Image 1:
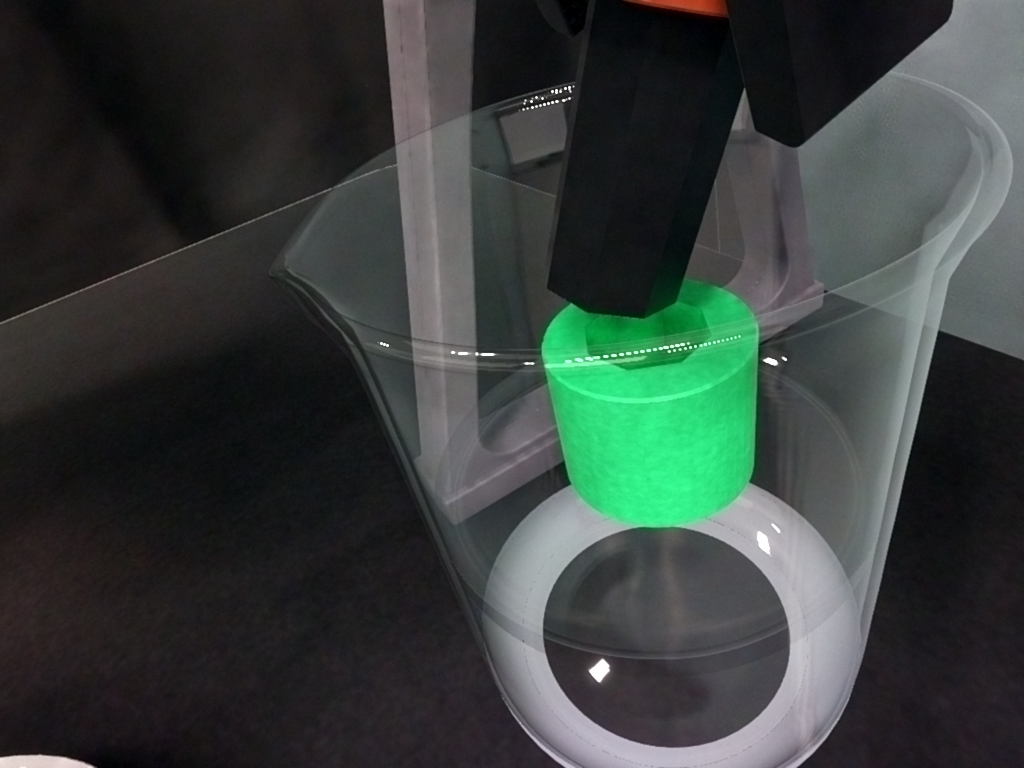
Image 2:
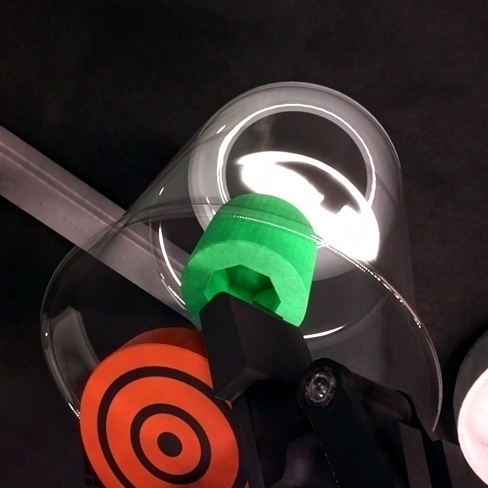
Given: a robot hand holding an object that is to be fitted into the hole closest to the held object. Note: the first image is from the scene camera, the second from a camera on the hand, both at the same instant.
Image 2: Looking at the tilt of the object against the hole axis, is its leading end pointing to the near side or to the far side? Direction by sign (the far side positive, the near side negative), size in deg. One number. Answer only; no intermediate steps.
15

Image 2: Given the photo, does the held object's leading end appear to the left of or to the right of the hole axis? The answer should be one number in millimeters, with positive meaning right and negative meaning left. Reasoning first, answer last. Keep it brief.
Leading end at (252, 339), hole at (241, 297)
Gap along the axis ≈ 12.8 mm
Pushed straight in, it lands at (261, 309)
Its miss has a component of 22.8 px right
Scale that way ≈ 3.54 px/mm
Offset = 22.8 / 3.54 = 6.4 mm
So: 6.4

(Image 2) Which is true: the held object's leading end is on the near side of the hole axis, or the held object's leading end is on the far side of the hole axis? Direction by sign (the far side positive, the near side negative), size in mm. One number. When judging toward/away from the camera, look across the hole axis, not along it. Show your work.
Image 2: leading end at (252, 339), hole at (241, 297)
Image 1: leading end at (608, 283), hole at (645, 331)
Let g be the gap along the axis, d the offset away from image 2's camera, and s the offset to the right in image 2
s ≈ 6.4 mm
In image 2 it looks 9.2 mm out along the axis: 0.63 g + 0.78 d - 0.03 s = 9.2
In image 1 it looks -5.0 mm across the axis (right is positive): -0.84 d - 0.55 s = -5.0
Solving: g = 12.7 mm, d = 1.8 mm
So: 1.8

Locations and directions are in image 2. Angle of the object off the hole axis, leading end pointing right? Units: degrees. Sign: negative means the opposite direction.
11
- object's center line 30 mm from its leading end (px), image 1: (657, 79)
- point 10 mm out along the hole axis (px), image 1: (640, 280)
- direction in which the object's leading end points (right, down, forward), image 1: [-0.12, 0.78, 0.62]
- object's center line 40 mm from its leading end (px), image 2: (188, 420)
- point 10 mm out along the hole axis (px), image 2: (233, 319)
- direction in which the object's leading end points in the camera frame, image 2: [0.32, -0.22, 0.92]
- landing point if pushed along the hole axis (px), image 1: (617, 349)

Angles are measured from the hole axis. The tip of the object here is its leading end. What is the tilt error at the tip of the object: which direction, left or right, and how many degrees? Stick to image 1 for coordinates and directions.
Left, 18°

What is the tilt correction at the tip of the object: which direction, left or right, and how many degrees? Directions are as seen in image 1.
Right, 18°
